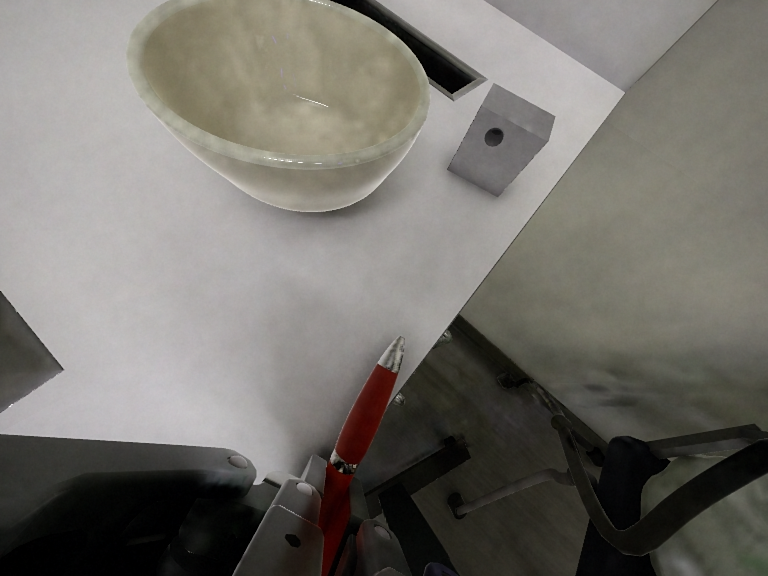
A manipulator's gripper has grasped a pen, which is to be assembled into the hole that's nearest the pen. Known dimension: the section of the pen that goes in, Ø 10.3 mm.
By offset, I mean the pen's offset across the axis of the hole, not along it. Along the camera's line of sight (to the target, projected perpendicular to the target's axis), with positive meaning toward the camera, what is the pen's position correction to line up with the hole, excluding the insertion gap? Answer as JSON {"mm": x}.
{"mm": 9.1}

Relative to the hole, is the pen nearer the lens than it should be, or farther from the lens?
Farther

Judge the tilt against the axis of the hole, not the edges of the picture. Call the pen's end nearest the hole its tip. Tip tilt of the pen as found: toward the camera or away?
As found, the tip is tilted 12.4° toward the camera.

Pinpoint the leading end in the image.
[402, 337]

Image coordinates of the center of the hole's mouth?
[493, 137]

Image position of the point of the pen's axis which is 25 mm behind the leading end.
[377, 391]

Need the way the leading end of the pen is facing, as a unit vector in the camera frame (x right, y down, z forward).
[0.44, -0.87, 0.20]

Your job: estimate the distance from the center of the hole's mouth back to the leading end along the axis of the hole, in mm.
149.1 mm

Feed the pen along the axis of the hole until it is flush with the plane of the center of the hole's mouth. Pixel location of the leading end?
[488, 150]

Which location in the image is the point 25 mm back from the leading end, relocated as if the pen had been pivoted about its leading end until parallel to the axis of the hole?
[376, 392]

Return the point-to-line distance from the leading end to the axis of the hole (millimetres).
9.1 mm
